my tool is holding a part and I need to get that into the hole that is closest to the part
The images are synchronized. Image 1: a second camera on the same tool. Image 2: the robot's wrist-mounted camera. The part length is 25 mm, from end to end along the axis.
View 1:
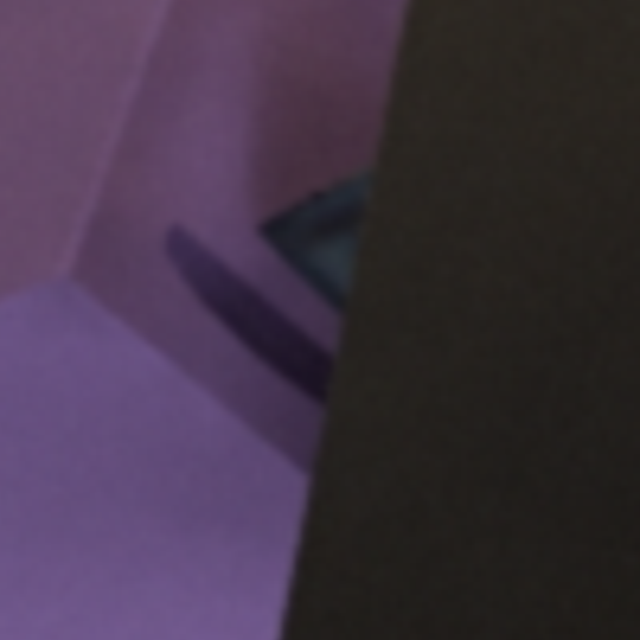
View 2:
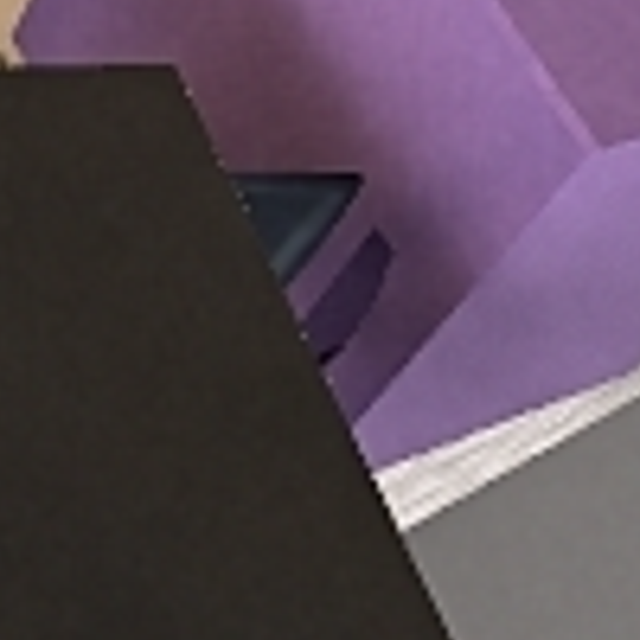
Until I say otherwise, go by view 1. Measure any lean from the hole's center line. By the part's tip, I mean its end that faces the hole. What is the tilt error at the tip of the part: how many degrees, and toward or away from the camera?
12° toward the camera

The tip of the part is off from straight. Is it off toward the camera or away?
toward

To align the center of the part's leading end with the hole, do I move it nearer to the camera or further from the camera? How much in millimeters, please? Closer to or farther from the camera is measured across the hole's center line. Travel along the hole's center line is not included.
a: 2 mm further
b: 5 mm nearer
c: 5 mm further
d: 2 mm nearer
b

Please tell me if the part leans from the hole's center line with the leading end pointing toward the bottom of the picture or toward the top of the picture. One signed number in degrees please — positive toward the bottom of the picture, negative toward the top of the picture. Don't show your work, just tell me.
8
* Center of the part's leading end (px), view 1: (345, 311)
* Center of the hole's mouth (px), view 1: (272, 337)
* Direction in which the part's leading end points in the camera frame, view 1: [-0.80, 0.48, 0.35]
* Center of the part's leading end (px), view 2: (308, 251)
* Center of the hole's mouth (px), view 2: (329, 325)
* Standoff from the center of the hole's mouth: 1 mm
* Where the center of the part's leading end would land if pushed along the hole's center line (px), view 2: (322, 247)
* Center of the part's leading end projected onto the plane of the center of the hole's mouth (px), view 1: (329, 317)

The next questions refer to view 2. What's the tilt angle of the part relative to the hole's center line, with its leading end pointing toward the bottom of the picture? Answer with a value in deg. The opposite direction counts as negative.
14

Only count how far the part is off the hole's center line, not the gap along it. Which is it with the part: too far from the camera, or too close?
Too close to the camera, 2 mm.

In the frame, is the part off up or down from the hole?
up

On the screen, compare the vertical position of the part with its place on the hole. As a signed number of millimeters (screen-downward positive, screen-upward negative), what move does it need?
+5 mm
